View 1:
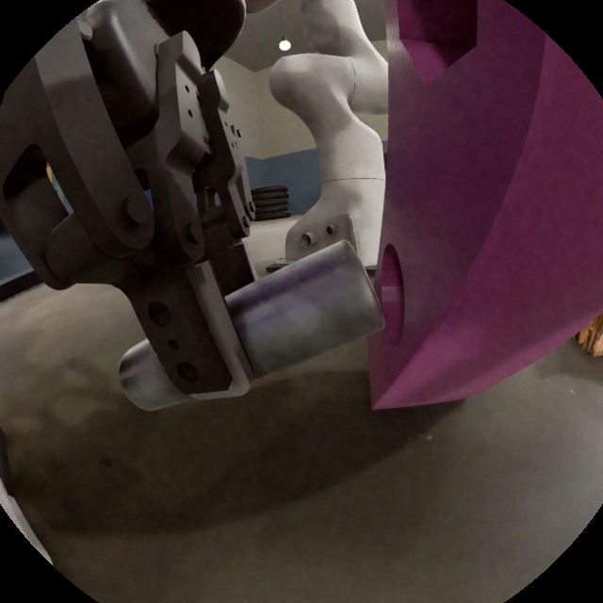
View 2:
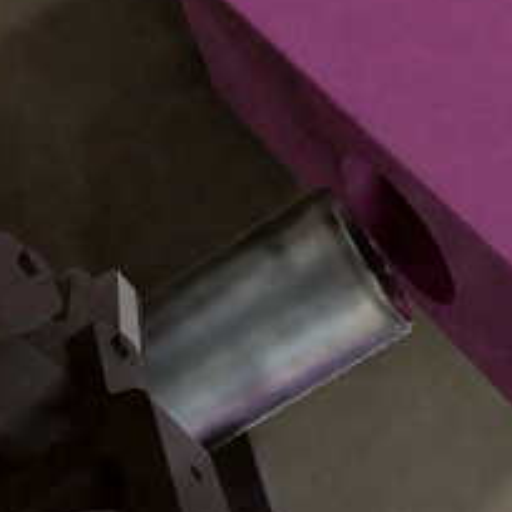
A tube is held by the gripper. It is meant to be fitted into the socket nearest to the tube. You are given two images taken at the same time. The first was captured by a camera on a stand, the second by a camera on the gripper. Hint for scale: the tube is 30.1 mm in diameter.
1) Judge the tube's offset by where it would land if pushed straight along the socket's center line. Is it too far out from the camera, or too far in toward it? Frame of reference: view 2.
Too far in toward the camera, 4.3 mm.

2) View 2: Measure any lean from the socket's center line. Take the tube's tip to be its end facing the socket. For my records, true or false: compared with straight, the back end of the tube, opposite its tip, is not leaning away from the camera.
False

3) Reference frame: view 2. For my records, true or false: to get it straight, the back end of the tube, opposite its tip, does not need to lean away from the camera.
True

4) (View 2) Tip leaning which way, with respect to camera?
Toward the camera.
